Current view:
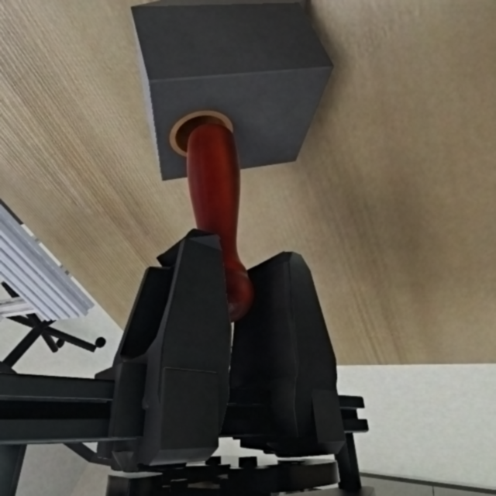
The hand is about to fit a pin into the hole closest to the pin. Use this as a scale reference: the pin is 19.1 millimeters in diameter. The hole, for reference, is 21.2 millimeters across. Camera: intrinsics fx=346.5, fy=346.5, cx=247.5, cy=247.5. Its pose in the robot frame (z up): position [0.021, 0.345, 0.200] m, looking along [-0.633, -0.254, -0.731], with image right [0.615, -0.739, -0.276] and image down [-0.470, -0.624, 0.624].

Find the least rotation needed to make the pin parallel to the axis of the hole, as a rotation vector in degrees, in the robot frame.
[13, 1, 1]
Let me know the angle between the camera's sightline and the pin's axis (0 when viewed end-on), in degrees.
42°
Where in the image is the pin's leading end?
(211, 141)
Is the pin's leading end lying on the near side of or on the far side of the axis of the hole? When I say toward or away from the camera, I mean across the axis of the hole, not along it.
near side
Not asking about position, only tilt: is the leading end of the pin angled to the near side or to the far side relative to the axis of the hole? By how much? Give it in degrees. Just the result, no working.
far side, 9°
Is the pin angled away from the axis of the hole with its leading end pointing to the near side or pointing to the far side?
far side
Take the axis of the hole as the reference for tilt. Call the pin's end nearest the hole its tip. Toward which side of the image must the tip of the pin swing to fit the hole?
Left
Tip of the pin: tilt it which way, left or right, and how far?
10° to the left
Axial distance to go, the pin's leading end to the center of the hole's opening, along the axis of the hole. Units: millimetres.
7.1 mm
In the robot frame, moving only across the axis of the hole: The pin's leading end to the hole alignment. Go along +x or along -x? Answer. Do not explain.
-x
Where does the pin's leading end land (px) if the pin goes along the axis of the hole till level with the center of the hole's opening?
(207, 127)
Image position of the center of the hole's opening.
(201, 136)
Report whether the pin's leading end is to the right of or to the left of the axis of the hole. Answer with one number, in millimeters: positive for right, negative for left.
3.1
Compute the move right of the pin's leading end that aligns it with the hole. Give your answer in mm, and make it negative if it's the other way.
-3.1
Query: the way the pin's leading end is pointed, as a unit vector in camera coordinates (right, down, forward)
[-0.10, -0.85, 0.52]
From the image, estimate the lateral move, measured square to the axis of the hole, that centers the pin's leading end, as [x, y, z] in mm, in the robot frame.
[-4.7, -0.3, -0.2]
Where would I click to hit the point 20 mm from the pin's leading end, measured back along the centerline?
(214, 180)
